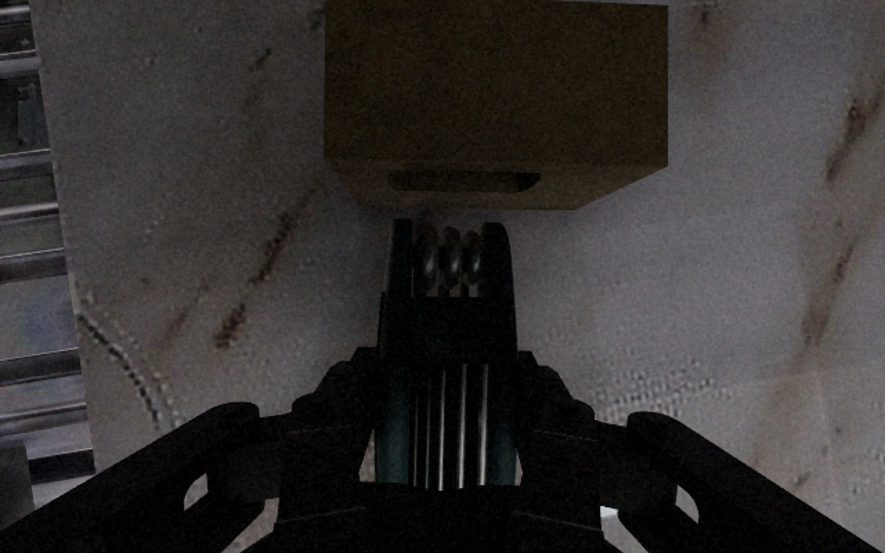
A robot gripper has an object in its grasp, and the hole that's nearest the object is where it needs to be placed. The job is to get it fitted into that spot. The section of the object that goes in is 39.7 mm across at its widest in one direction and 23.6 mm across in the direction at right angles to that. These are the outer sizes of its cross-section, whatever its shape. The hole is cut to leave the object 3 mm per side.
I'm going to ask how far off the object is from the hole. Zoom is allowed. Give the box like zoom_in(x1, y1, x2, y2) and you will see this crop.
zoom_in(220, 90, 680, 550)
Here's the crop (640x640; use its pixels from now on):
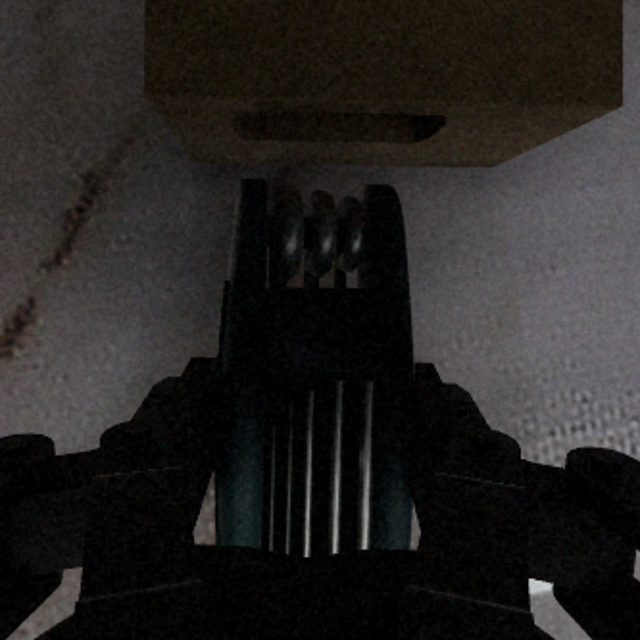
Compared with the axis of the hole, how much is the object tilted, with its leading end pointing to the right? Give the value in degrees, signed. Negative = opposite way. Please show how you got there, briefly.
Leading end at (316, 182)
50 mm back along its center line: (312, 407)
If it were straight, that would be at (314, 407)
The difference has a component of 2.3 px to the left
At about 4.52 px/mm, that's 2.3 / 4.52 = 0.5 mm
Its rear end leans asin(0.5 / 50) = 1° that way, so its leading end points to the right
Final answer: 1
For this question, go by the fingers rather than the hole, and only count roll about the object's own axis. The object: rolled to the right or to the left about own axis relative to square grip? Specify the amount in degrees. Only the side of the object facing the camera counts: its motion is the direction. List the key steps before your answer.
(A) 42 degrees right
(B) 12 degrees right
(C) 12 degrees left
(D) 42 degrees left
Across its leading end, its midline runs from (239, 178) to (390, 185)
Square in the fingers, that would run from (239, 181) to (394, 183)
So it's rolled about 12° to the right
Final answer: B
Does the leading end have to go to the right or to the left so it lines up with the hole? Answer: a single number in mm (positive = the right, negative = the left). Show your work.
Leading end at (316, 182), hole at (336, 128)
Gap along the axis ≈ 11.9 mm
Pushed straight in, it lands at (317, 128)
Its miss has a component of 19.5 px to the left
Scale that way ≈ 4.48 px/mm
Offset = 19.5 / 4.48 = 4.4 mm
Final answer: 4.4
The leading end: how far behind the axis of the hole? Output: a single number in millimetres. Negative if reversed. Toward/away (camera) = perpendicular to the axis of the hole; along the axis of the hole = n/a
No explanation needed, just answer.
0.3
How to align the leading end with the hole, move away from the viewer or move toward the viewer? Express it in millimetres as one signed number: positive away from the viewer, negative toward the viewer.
-0.3
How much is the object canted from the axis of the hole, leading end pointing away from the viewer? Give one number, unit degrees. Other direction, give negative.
1
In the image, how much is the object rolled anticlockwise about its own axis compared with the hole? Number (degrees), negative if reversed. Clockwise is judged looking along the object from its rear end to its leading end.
-8
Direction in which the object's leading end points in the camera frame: [0.02, -1.00, 0.03]
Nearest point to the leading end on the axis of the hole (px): (336, 182)
